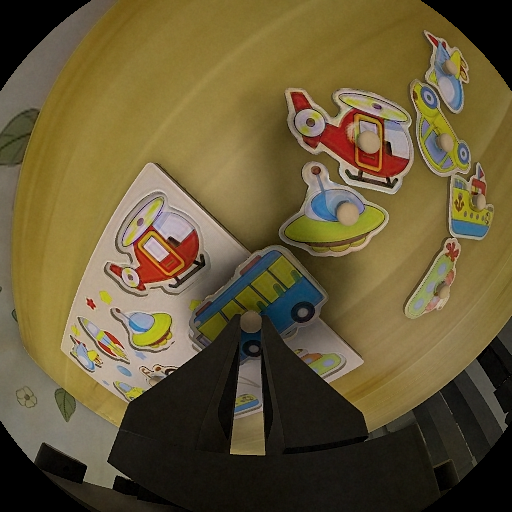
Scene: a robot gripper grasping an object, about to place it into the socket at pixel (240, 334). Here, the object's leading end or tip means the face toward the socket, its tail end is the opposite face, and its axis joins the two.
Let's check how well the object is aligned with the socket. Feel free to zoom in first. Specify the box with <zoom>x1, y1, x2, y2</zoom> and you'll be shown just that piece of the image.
<zoom>130, 120, 430, 420</zoom>
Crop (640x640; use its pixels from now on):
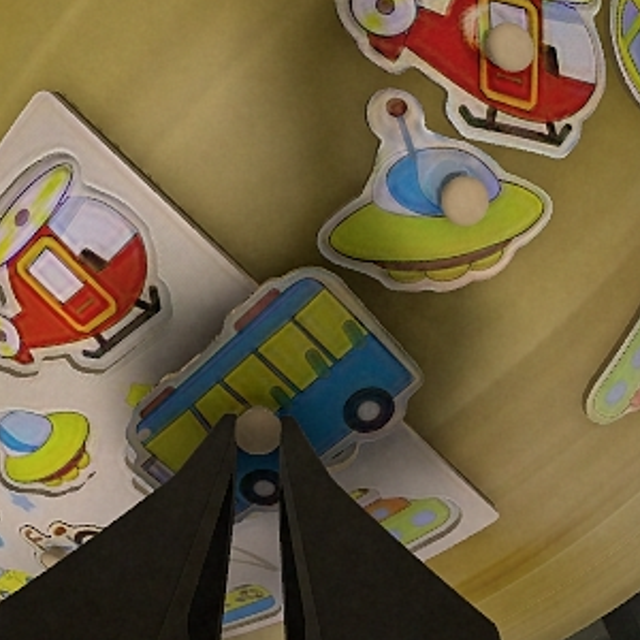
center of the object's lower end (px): (261, 417)
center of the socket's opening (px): (235, 457)
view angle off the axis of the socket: 44.0 degrees
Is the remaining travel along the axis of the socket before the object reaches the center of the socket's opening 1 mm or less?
no
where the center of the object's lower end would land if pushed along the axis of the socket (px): (263, 394)
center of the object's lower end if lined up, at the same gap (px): (231, 480)
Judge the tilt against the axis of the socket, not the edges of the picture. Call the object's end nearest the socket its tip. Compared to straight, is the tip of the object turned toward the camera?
No
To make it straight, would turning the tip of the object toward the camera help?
Yes
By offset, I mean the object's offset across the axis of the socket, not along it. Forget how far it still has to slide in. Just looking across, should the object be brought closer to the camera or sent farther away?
farther away
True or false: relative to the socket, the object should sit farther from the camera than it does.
True
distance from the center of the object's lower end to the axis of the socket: 26.7 mm
